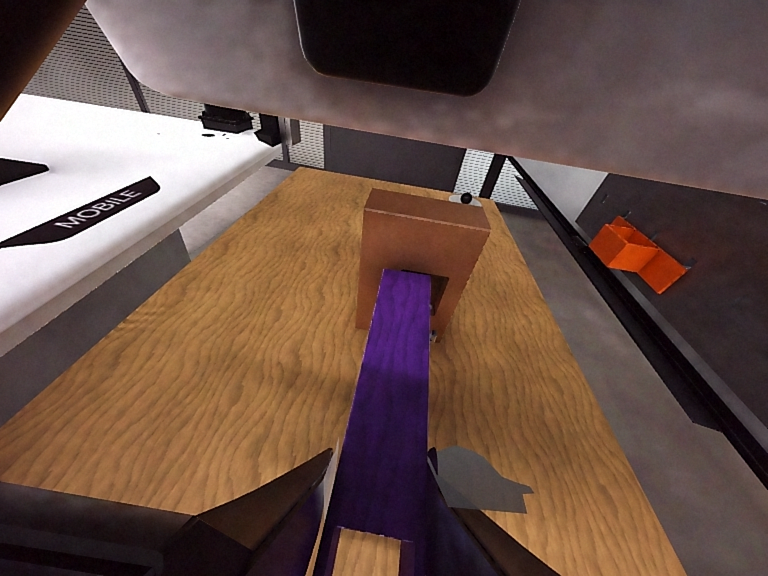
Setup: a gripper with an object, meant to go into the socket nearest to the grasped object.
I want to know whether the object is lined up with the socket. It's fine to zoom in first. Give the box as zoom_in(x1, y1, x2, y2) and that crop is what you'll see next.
zoom_in(210, 170, 560, 520)
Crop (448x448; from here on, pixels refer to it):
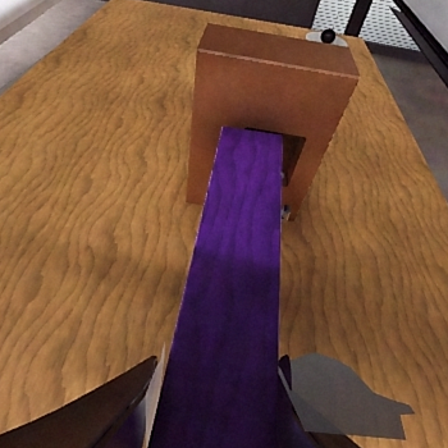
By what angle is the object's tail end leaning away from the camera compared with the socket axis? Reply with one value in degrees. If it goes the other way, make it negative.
1.7
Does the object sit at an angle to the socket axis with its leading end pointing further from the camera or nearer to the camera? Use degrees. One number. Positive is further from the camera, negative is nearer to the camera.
-1.7
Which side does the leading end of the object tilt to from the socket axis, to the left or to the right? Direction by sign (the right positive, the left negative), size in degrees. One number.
1.2
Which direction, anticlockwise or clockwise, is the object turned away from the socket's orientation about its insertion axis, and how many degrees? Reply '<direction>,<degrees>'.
anticlockwise,2.7
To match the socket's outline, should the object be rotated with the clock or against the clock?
with
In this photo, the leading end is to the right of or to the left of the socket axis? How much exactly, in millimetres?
10.1 mm left
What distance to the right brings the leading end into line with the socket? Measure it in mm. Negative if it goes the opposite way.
10.1
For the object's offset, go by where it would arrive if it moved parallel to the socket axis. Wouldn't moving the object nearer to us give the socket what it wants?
No
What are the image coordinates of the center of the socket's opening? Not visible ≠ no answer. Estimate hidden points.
(267, 159)
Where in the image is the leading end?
(247, 155)
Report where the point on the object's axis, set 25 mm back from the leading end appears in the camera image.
(242, 195)
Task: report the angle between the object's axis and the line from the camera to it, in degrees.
44.1
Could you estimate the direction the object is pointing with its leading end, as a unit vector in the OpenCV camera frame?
[0.14, -0.68, 0.72]
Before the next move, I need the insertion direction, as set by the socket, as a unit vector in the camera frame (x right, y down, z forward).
[0.12, -0.66, 0.74]
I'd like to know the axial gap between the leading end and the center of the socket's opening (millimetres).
4.5
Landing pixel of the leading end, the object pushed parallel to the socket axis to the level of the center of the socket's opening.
(248, 149)
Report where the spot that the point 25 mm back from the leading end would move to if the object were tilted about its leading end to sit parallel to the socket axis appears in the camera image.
(244, 194)
